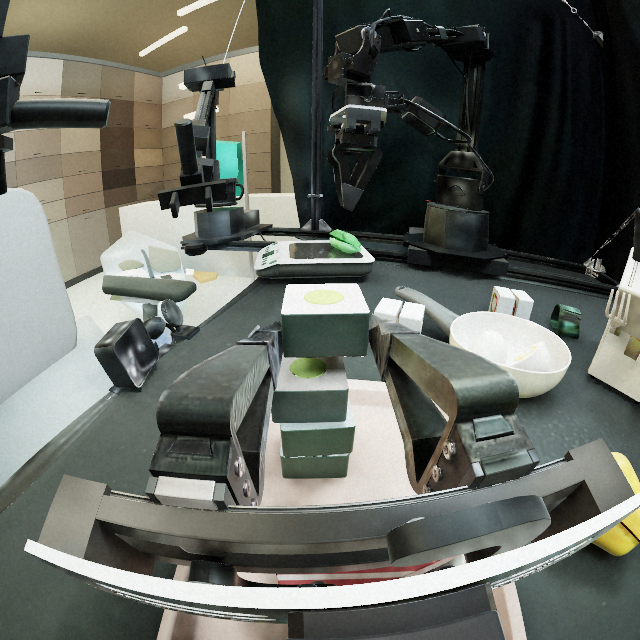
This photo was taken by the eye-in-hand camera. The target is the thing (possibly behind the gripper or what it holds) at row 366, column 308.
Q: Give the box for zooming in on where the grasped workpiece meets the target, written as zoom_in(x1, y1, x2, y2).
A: zoom_in(230, 230, 440, 440)
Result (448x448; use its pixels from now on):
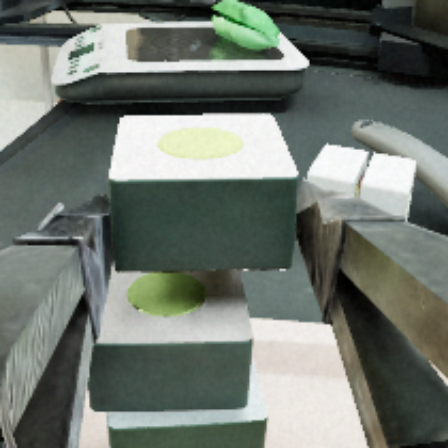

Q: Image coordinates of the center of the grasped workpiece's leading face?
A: [200, 229]

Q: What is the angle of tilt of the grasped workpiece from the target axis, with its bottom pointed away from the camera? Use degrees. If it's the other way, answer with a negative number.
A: -0.6

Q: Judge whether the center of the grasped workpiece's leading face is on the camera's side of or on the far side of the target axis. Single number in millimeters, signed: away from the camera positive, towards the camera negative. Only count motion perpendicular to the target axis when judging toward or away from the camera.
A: 3.5

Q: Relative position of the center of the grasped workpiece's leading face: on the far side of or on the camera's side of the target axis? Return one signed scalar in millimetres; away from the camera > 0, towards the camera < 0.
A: 3.5

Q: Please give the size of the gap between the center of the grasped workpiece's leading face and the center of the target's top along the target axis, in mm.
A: 14.6

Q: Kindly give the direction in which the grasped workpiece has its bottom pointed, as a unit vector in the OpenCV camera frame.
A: [0.00, 0.90, 0.43]

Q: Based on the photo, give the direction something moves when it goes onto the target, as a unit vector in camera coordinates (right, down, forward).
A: [-0.01, 0.90, 0.44]

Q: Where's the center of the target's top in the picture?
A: [166, 291]

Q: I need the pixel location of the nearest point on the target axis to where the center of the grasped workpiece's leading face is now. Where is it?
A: [166, 237]

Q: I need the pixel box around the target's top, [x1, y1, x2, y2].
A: [80, 249, 255, 342]

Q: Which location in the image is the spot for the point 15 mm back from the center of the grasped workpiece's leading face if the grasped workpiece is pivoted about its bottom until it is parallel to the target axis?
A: [201, 169]

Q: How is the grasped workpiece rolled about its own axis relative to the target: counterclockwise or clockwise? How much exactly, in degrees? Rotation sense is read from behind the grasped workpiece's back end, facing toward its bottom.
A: 0.9° clockwise

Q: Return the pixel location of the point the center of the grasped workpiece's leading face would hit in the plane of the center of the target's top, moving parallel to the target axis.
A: [199, 283]

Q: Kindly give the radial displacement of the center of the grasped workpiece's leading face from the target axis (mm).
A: 8.4
